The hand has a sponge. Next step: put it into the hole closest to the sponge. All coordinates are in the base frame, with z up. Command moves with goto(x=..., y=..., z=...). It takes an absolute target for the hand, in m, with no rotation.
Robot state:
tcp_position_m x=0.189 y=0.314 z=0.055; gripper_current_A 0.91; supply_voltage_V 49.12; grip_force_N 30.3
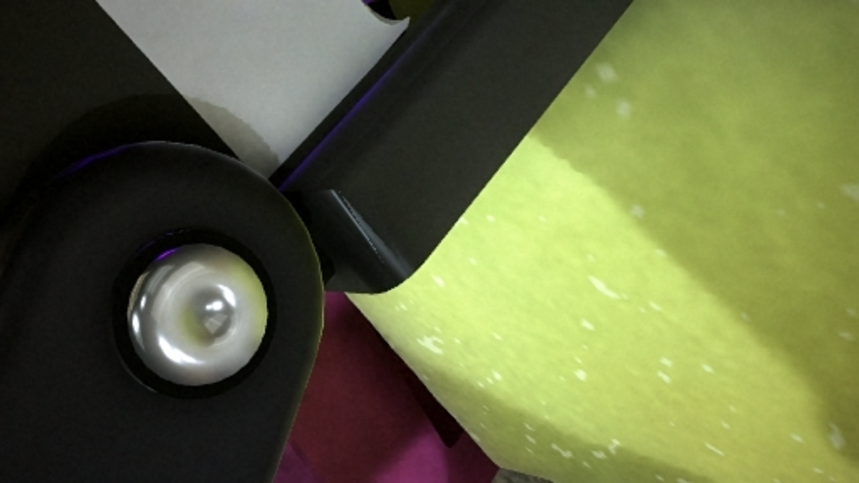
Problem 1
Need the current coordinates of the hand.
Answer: x=0.189 y=0.314 z=0.055
